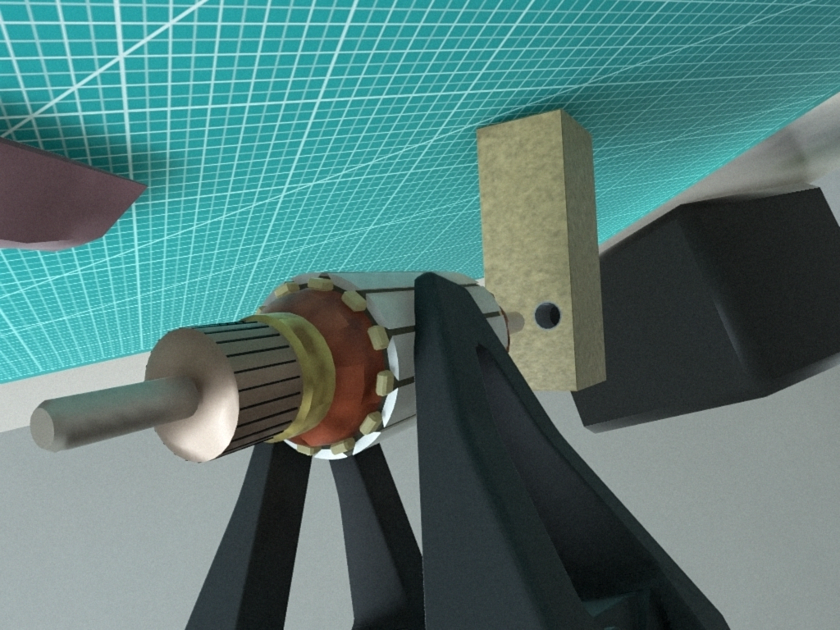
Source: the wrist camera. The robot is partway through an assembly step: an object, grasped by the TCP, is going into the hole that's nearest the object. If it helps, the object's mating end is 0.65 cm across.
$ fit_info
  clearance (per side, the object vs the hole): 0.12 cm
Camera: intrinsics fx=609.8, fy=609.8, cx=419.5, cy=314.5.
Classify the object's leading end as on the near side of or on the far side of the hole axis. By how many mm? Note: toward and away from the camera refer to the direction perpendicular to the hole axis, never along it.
2.1 mm to the far side
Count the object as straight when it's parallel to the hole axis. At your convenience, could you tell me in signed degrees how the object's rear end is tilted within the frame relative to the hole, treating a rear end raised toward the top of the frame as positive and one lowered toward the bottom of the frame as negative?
-4°
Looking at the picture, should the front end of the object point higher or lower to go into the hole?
lower
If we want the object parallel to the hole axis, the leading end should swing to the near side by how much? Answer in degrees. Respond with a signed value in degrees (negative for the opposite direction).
+3
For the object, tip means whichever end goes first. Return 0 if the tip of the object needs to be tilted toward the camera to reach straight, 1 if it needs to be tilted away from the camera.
0
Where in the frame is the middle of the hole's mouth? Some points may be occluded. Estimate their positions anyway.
x=547, y=315
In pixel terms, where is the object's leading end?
x=515, y=321
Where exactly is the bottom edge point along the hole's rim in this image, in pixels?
x=547, y=329
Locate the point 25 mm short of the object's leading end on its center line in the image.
x=483, y=328
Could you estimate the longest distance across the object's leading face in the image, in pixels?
22
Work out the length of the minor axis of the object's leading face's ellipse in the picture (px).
20
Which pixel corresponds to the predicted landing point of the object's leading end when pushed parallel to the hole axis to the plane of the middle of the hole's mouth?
x=541, y=320
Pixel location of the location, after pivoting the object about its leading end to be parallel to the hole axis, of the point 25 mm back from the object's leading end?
x=479, y=323
